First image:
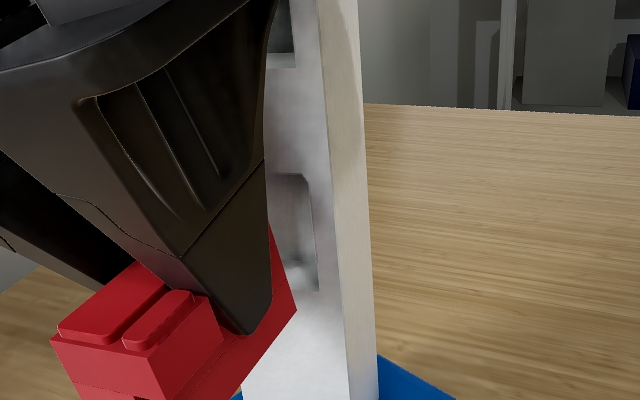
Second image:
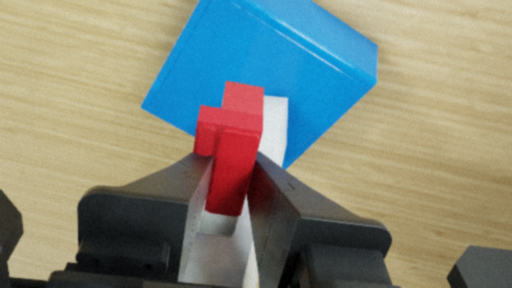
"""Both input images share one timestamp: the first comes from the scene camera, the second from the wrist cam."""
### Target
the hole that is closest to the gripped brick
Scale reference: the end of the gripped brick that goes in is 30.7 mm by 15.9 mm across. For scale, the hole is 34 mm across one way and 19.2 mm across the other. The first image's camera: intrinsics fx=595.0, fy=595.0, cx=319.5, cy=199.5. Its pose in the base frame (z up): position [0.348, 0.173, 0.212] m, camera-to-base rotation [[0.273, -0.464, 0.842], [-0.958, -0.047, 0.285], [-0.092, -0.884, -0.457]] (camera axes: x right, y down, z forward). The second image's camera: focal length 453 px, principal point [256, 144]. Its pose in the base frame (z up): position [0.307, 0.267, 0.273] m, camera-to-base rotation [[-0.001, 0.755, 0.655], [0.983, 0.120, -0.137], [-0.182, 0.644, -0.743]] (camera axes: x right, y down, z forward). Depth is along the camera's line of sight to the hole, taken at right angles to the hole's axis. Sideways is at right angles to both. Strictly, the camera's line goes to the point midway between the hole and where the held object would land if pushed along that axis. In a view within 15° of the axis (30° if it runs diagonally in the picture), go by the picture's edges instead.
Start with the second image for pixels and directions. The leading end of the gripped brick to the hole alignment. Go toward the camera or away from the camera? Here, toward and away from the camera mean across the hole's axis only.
Away
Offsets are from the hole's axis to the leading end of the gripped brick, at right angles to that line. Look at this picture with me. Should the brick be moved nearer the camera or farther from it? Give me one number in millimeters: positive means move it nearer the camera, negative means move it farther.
-0.8 mm
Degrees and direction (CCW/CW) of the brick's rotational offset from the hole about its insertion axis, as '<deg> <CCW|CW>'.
9 CCW
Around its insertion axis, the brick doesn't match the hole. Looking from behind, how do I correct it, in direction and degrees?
Clockwise by 9°
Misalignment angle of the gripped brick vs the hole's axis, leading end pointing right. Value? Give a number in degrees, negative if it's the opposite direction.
-12
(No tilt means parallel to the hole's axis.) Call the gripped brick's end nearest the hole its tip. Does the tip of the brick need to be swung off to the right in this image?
Yes.
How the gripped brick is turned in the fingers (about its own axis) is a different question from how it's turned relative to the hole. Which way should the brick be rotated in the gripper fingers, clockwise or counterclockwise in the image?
Counterclockwise
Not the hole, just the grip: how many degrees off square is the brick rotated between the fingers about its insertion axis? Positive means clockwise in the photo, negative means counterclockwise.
2°
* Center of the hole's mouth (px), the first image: [277, 233]
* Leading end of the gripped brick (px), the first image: [252, 255]
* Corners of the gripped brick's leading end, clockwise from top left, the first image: [206, 198], [261, 198], [297, 310], [244, 304]
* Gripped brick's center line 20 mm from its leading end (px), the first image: [202, 307]
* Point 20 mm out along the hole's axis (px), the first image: [248, 279]
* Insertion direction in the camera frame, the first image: [0.25, -0.47, 0.85]
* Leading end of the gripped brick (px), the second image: [225, 190]
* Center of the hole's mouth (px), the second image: [221, 205]
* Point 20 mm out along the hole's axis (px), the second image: [217, 174]
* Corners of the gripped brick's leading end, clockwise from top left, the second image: [211, 164], [244, 169], [240, 219], [203, 214]
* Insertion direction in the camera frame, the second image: [0.02, 0.76, 0.65]
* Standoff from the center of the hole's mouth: 10.5 mm
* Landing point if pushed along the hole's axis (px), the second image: [226, 206]
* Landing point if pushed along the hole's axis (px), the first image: [267, 232]
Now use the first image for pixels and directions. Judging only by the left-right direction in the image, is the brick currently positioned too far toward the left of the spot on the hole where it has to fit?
Yes
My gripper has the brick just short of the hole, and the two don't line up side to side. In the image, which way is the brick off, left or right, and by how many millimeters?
Left, 2.2 mm
